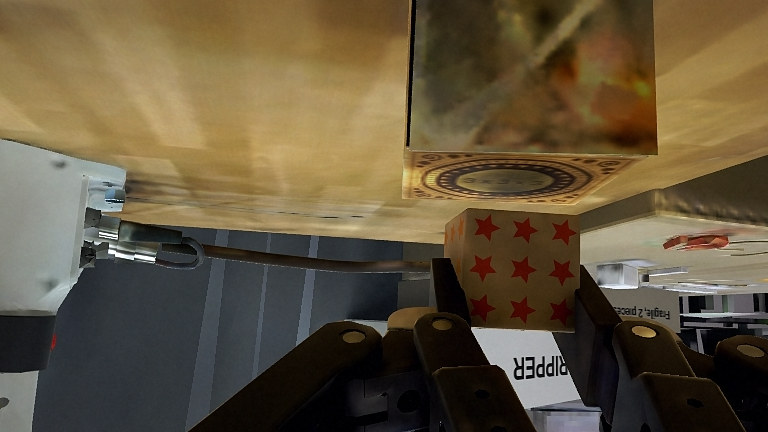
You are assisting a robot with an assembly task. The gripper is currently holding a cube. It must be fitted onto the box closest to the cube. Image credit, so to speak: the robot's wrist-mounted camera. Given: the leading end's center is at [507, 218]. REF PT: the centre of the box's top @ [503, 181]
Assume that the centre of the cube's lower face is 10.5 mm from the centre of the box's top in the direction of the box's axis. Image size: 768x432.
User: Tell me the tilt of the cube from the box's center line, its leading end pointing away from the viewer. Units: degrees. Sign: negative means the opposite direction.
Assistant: -1
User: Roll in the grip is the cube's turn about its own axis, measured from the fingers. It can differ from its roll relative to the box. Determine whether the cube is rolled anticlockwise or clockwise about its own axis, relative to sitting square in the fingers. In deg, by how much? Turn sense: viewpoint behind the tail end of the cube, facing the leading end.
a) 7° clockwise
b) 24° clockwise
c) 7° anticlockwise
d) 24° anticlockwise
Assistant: a
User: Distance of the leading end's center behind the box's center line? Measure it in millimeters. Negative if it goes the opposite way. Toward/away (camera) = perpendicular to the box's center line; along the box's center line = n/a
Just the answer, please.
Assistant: 0.8
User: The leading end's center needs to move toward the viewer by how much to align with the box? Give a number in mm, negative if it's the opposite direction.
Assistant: 0.8
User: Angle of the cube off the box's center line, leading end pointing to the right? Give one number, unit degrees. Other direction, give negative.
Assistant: 1
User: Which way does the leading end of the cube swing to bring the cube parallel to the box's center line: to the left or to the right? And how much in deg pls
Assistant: Left, 1°
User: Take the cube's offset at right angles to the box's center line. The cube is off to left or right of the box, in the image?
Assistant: Right
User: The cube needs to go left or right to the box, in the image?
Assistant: Left
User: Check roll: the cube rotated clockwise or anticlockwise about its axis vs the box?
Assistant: Clockwise
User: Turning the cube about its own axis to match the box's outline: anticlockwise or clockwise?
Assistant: Anticlockwise
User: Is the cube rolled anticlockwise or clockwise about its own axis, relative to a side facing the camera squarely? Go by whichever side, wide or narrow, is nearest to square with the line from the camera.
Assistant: Clockwise
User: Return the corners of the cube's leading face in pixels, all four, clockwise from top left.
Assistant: [444, 223], [466, 206], [582, 213], [541, 229]
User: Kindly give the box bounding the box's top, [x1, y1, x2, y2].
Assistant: [401, 147, 652, 205]
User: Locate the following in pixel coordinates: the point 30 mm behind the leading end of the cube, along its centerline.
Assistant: [504, 327]
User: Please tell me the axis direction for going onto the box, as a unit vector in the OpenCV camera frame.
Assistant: [0.04, -0.98, 0.18]
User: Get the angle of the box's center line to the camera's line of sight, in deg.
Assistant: 76°
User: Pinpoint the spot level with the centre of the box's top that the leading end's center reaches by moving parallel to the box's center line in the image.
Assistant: [507, 182]
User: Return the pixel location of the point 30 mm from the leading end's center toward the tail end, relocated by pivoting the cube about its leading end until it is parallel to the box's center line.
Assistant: [506, 327]
